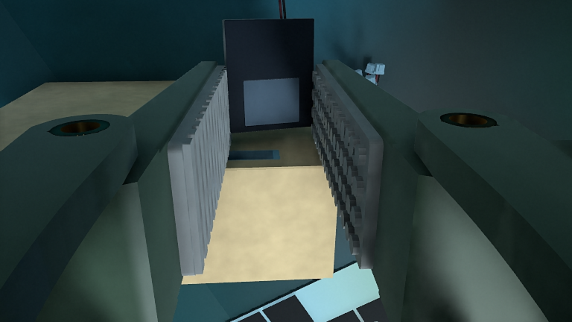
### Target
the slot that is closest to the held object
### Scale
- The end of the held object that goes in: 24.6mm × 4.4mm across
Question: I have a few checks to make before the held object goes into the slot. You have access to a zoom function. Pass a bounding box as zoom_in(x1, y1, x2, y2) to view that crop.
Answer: zoom_in(140, 0, 420, 280)
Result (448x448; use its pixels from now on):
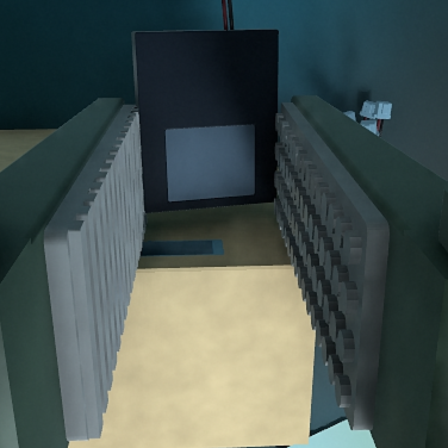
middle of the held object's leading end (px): (209, 204)
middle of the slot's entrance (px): (140, 248)
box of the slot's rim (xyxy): [63, 240, 214, 257]
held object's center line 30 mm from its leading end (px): (205, 33)
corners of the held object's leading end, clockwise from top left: (141, 207), (269, 196), (276, 202), (145, 213)
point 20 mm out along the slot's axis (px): (134, 138)
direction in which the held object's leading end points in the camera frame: [0.01, 0.94, 0.34]
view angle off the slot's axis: 66.0°
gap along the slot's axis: 0.55 cm
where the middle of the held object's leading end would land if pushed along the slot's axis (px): (210, 232)
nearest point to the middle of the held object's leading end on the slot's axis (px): (138, 220)
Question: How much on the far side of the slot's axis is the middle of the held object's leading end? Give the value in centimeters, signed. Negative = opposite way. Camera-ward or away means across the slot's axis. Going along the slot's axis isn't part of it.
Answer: +0.67
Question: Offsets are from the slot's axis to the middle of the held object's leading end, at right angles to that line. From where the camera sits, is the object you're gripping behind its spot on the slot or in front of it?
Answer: Behind
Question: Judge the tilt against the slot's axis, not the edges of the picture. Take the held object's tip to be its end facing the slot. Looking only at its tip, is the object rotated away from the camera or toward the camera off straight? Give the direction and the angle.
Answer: Toward the camera, 4.9°
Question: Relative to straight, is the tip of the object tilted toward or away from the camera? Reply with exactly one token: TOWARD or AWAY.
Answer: TOWARD
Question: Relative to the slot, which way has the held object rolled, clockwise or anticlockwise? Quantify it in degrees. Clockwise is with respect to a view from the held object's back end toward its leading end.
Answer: anticlockwise, 12.0°
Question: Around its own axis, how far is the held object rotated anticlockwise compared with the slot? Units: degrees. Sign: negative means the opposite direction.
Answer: +12.0
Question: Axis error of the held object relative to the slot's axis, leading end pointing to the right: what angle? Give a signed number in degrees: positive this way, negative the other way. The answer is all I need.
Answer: +0.4
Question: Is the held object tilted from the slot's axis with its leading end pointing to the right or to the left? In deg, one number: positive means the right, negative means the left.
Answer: +0.4
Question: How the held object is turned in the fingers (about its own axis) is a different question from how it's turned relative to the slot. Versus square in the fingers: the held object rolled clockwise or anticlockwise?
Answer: anticlockwise
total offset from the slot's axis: 1.44 cm
